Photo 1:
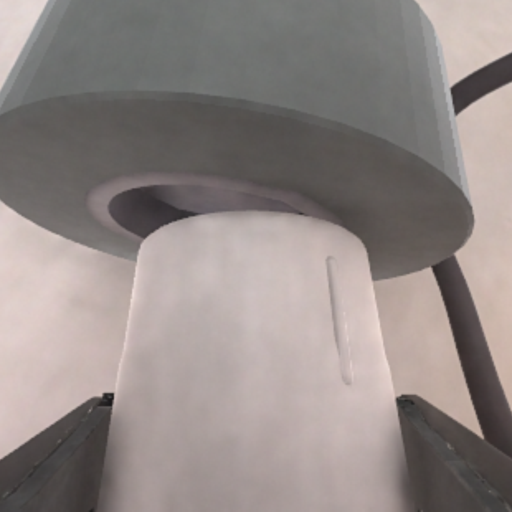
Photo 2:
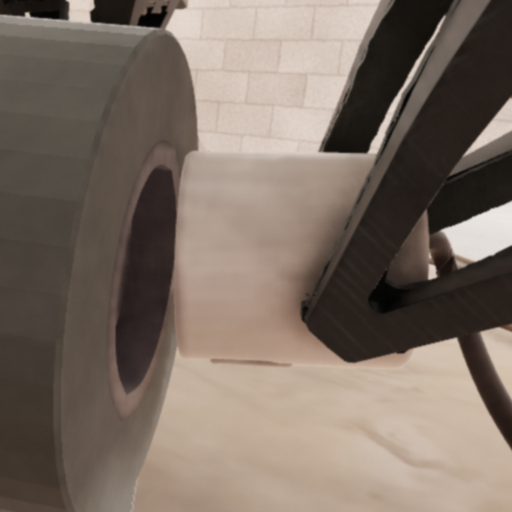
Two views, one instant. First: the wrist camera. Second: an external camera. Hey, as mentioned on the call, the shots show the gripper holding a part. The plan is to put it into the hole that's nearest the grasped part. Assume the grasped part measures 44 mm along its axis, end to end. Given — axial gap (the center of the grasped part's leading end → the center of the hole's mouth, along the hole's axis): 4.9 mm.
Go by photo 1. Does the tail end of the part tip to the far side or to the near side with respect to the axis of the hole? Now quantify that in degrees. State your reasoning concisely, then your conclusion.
If it were straight, the part would be seen about 75° from end-on
It's seen about 71° from end-on
Its tail end leans 75 - 71 = 4° to the near side, so its leading end points to the far side
=> near side, 4°
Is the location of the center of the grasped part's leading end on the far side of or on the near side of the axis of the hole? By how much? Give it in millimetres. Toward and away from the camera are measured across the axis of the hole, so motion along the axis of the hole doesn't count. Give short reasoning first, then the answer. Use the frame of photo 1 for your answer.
Photo 1: leading end at (251, 255), hole at (215, 230)
Photo 2: leading end at (184, 254), hole at (150, 276)
Let g be the gap along the axis, d the offset away from photo 1's camera, and s the offset to the right in photo 1
s ≈ 7.5 mm
In photo 1 it looks 3.5 mm out along the axis: 0.95 g + 0.3 d - 0.01 s = 3.5
In photo 2 it looks -5.4 mm across the axis (down is positive): 0.96 d - 0.27 s = -5.4
Solving: g = 4.9 mm, d = -3.5 mm
=> near side, 3.5 mm
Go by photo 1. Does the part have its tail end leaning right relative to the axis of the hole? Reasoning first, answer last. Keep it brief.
Leading end at (251, 255)
30 mm back along its center line: (253, 462)
If it were straight, that would be at (230, 458)
The difference has a component of 22.2 px right
At about 6.84 px/mm, that's 22.2 / 6.84 = 3.2 mm
Its tail end leans asin(3.2 / 30) = 6° that way, so its leading end points left
=> yes
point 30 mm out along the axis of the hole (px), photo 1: (188, 409)
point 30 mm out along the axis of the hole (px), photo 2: (306, 299)
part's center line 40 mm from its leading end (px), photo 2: (385, 261)
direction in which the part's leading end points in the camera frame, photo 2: [-1.00, -0.03, 0.06]
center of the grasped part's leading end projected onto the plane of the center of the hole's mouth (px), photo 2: (161, 251)
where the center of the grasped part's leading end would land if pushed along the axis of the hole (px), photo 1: (254, 229)
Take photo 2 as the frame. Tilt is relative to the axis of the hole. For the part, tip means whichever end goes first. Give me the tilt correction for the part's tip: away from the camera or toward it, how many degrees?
Away from the camera, 5°
